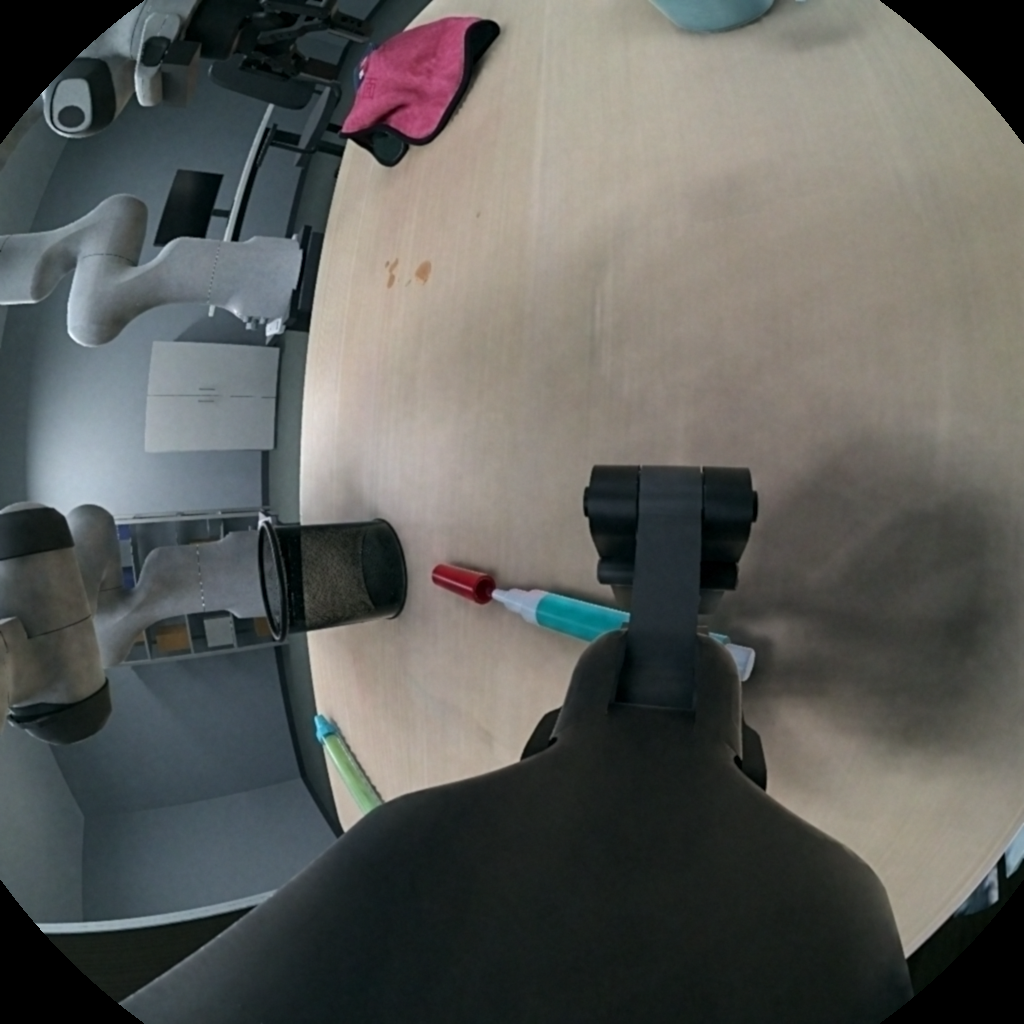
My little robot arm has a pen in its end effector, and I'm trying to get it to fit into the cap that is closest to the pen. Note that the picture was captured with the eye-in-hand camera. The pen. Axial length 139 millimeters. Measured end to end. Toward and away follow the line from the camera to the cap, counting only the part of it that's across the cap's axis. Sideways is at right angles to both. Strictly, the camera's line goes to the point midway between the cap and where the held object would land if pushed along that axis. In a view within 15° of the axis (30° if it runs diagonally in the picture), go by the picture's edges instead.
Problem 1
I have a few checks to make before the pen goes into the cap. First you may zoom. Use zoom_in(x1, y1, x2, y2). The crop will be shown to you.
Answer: zoom_in(450, 530, 550, 630)
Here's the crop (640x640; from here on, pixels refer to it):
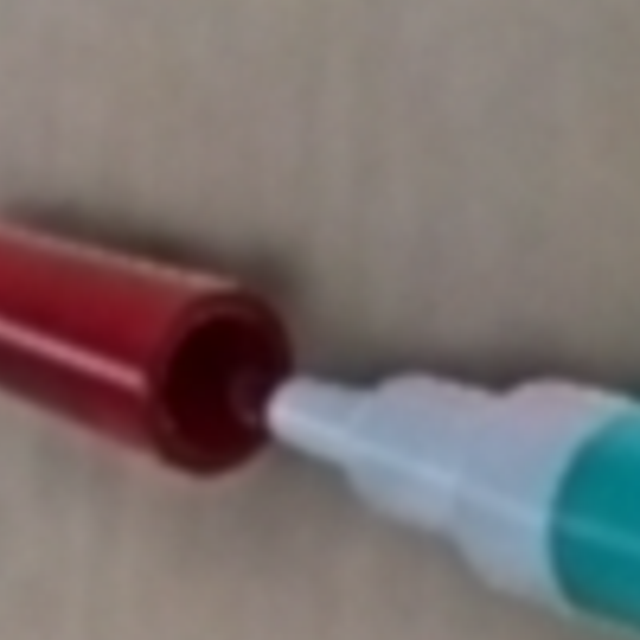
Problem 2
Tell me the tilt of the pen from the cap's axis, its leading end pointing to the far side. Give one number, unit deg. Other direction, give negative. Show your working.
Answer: If it were straight, the pen would be seen about 42° from end-on
It's seen about 41° from end-on
Its back end leans 42 - 41 = 1° to the near side, so its leading end points to the far side
Final answer: 1
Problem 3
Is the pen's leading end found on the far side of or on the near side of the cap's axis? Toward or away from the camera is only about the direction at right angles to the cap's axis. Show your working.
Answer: Leading end at x=238, y=391, cap at x=222, y=383
Gap along the axis ≈ 4.5 mm
Pushed straight in, it lands at x=204, y=380
Its miss has a component of 17.3 px to the near side
Scale that way ≈ 8.92 px/mm
Offset = 17.3 / 8.92 = 1.9 mm
Final answer: near side
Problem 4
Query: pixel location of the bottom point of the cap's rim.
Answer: x=198, y=453
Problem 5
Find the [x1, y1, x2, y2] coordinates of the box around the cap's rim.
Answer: [164, 312, 277, 454]
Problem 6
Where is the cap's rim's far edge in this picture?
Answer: x=273, y=401
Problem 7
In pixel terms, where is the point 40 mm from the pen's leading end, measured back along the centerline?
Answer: x=586, y=502
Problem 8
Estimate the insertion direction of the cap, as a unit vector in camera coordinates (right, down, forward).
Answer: [-0.68, -0.08, 0.73]
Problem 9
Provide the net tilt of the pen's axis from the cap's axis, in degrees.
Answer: 1 degree
